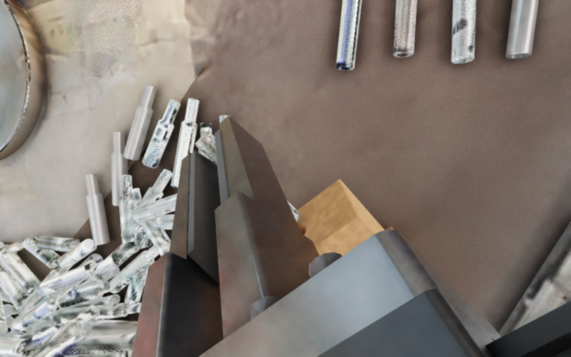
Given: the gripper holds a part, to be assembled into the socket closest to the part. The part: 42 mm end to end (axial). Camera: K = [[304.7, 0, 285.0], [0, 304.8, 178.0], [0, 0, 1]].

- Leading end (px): (291, 221)
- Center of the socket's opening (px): (295, 233)
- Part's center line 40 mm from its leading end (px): (206, 142)
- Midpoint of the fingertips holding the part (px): (222, 153)
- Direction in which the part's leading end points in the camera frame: [0.67, 0.67, 0.31]
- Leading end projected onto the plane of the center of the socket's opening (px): (293, 223)
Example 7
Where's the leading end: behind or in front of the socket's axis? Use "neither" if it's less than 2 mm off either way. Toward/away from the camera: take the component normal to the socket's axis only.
Behind
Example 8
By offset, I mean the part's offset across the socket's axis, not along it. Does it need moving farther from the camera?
No.
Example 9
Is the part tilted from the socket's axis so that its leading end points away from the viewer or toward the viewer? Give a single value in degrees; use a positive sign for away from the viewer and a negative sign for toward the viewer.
-6
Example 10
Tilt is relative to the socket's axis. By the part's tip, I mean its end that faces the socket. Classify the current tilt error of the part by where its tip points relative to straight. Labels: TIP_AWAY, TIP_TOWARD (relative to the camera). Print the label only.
TIP_TOWARD
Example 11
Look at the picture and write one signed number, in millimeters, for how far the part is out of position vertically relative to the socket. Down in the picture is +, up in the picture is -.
-2 mm
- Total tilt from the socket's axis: 6°
